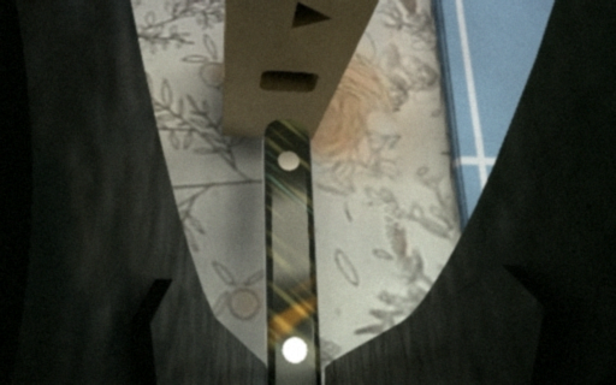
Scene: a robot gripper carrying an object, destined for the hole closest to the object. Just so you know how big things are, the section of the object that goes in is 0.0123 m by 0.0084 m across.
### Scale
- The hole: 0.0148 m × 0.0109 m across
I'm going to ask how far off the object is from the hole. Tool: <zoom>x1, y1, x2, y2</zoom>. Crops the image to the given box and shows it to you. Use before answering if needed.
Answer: <zoom>160, 0, 430, 270</zoom>
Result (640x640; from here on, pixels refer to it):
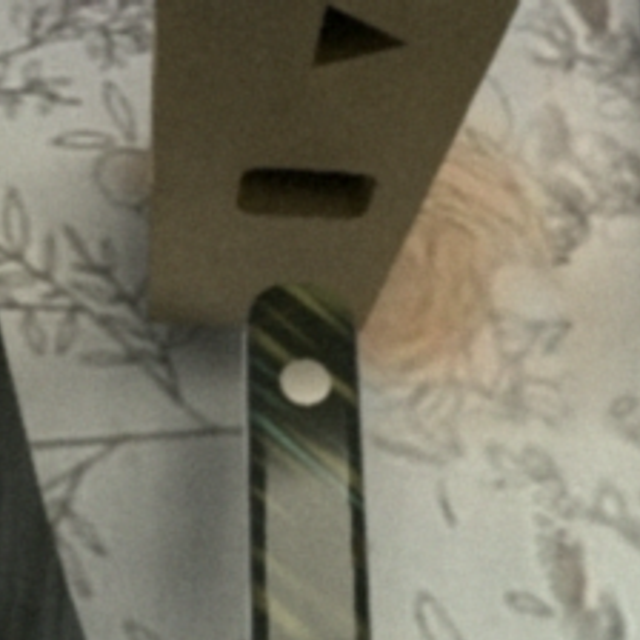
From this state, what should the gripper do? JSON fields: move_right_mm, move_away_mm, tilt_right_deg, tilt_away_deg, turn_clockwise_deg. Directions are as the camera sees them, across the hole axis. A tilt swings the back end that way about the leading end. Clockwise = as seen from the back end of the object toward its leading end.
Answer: {"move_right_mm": 1.1, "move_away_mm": -7.2, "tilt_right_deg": -1, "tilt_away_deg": 8, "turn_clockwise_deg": 1}
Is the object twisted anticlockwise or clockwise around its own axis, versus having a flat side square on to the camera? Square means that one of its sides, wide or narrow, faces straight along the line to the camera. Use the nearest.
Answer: clockwise
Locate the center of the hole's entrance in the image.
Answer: [305, 194]
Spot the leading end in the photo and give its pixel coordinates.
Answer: [297, 296]
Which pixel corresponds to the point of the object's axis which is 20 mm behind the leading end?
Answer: [303, 457]
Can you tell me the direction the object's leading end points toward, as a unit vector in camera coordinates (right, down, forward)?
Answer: [-0.05, -0.92, 0.40]
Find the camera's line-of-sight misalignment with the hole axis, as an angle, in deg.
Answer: 62
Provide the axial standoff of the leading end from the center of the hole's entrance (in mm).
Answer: 9.1
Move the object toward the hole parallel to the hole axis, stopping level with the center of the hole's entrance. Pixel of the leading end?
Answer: [296, 224]
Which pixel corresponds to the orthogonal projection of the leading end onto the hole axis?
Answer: [307, 270]
